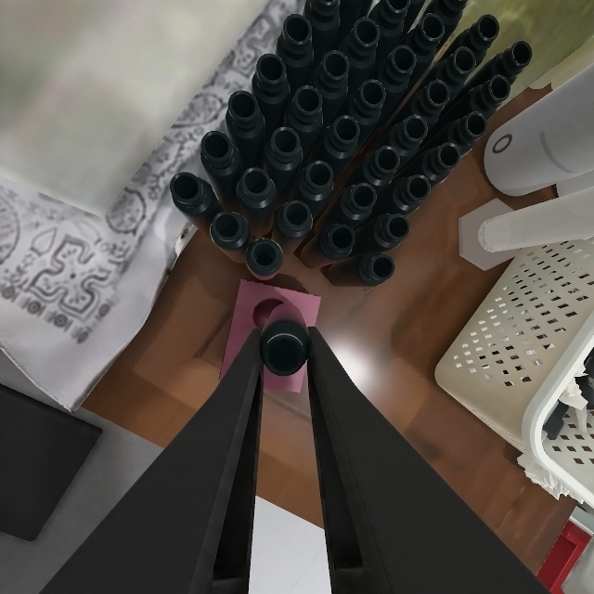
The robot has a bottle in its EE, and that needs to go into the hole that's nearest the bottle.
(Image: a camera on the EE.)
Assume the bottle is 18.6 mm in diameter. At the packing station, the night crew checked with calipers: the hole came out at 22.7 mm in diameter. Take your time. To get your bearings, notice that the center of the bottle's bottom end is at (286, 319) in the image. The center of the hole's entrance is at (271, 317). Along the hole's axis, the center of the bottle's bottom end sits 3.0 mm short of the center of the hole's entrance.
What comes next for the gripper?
Swing the bottle's back end 6.2° right, pivoting on its leading end. Move the bottle 8.3 mm left. Then guide it straight in.

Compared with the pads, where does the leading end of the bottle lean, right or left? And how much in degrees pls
Right, 1.2°
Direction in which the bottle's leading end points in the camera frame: [-0.04, -0.07, 1.00]
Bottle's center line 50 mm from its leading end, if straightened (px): (300, 338)
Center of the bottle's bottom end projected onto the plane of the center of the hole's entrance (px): (285, 318)
